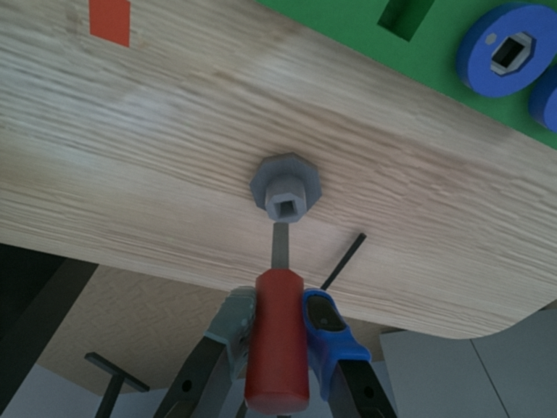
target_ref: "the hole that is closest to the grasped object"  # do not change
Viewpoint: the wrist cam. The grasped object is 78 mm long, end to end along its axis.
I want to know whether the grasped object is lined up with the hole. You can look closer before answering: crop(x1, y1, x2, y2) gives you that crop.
crop(210, 130, 360, 280)
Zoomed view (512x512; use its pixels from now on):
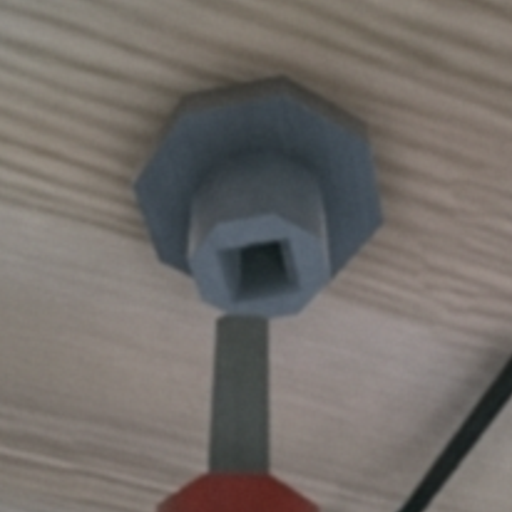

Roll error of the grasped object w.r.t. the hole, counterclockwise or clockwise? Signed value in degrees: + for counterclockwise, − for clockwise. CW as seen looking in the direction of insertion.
-12

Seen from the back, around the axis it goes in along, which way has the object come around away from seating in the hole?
Clockwise

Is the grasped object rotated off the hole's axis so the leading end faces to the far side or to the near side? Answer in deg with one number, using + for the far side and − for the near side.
1

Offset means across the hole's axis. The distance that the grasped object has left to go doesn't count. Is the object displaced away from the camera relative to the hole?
No

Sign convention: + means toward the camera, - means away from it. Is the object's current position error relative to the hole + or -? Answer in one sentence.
The error is +.
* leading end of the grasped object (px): [242, 328]
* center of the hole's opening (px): [259, 271]
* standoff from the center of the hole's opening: 31.5 mm
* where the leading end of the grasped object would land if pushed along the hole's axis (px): [245, 203]
